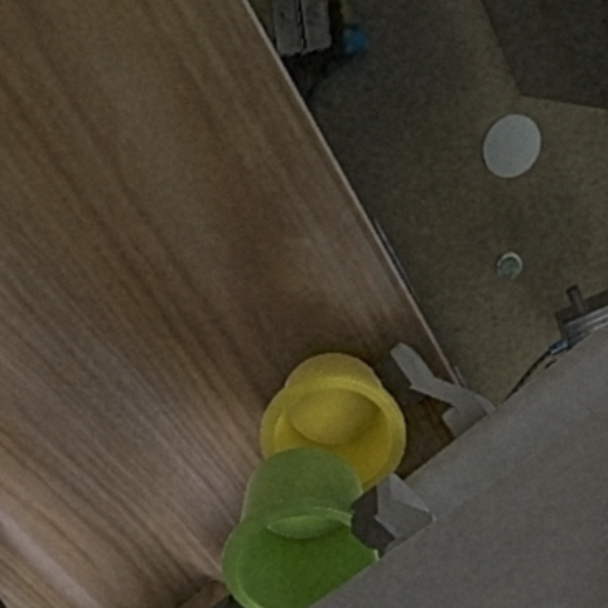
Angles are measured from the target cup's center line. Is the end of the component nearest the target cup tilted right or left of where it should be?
left
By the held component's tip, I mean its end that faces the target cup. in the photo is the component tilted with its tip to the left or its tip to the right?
left
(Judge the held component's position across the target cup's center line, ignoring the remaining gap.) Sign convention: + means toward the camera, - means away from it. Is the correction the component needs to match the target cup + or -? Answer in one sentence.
The correction is +.
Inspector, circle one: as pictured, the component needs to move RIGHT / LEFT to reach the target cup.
Right
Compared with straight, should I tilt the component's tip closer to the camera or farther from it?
Farther from the camera.
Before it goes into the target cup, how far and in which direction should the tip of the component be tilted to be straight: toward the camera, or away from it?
4° away from the camera
